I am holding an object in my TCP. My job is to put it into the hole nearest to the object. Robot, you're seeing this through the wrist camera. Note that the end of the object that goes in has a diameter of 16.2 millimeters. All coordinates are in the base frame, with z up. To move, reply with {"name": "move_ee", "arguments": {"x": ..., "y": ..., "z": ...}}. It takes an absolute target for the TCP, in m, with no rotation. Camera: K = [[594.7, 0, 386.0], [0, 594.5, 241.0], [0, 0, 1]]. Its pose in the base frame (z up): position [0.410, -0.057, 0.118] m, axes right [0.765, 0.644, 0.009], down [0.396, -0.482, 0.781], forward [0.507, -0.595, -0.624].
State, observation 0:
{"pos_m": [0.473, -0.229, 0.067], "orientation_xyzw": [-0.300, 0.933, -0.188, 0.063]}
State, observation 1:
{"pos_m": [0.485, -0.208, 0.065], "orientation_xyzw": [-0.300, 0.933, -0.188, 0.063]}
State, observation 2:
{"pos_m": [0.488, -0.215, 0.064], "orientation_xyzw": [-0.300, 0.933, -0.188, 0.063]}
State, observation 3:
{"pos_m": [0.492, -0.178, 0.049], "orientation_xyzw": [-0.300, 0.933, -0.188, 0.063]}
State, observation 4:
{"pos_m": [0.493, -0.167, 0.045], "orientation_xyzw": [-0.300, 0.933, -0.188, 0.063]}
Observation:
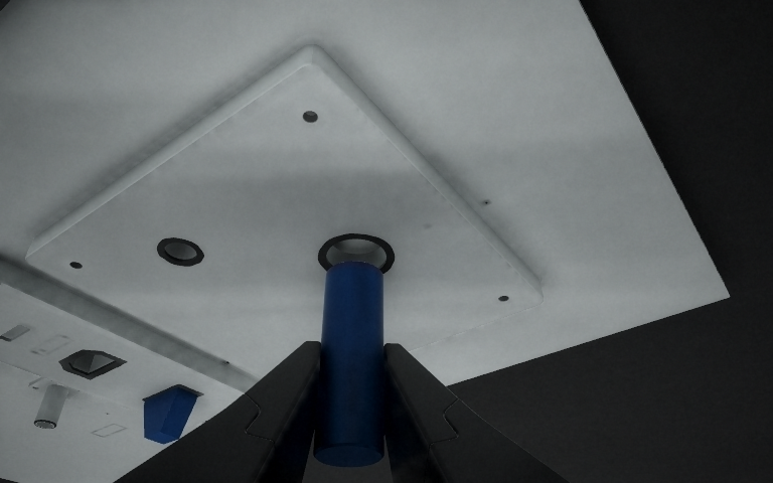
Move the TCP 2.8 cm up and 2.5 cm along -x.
{"name": "move_ee", "arguments": {"x": 0.468, "y": -0.167, "z": 0.073}}
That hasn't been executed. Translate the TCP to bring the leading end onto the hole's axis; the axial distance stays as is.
{"name": "move_ee", "arguments": {"x": 0.493, "y": -0.167, "z": 0.045}}
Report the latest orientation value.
[-0.300, 0.933, -0.188, 0.063]
